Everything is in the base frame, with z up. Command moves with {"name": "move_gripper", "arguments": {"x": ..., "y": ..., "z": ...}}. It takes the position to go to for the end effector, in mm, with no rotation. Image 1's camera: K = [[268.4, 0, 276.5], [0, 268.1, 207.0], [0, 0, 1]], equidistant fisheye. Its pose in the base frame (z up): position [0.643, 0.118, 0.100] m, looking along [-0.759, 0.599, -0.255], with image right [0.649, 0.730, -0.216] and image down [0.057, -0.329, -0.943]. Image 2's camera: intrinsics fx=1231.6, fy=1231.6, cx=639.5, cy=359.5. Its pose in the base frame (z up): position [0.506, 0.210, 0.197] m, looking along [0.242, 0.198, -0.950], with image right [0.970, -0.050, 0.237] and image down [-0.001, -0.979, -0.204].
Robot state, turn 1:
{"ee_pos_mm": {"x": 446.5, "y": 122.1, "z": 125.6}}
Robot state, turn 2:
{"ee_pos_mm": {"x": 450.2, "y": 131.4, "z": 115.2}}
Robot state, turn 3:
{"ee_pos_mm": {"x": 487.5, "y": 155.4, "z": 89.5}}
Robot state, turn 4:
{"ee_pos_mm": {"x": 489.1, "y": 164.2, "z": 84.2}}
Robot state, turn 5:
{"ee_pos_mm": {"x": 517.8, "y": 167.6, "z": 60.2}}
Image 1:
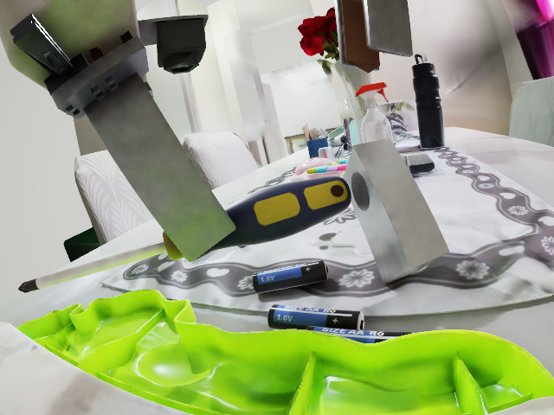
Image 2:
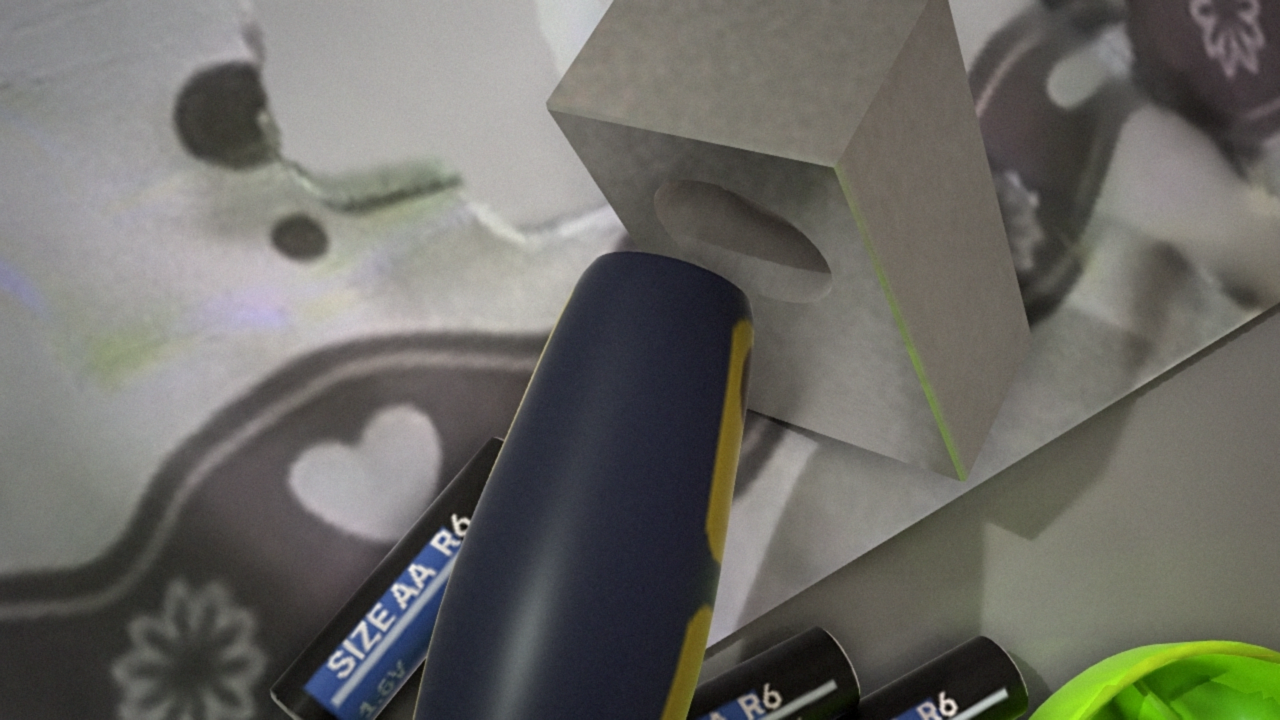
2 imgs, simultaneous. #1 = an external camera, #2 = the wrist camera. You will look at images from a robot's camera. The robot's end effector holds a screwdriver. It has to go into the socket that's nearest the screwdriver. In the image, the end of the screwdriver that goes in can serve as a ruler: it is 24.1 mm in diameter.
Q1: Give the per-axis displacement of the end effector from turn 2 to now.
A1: {"x": 67.6, "y": 36.2, "z": -55.0}
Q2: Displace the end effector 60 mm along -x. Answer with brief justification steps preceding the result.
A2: Now at {"x": 517.8, "y": 167.6, "z": 60.2}
Move by {"x": -60.0, "y": 0.0, "z": 0.0}
x: 517.8 - 60.0 = 457.8
y: 167.6 + 0.0 = 167.6
z: 60.2 + 0.0 = 60.2
Final answer: {"name": "move_gripper", "arguments": {"x": 457.8, "y": 167.6, "z": 60.2}}
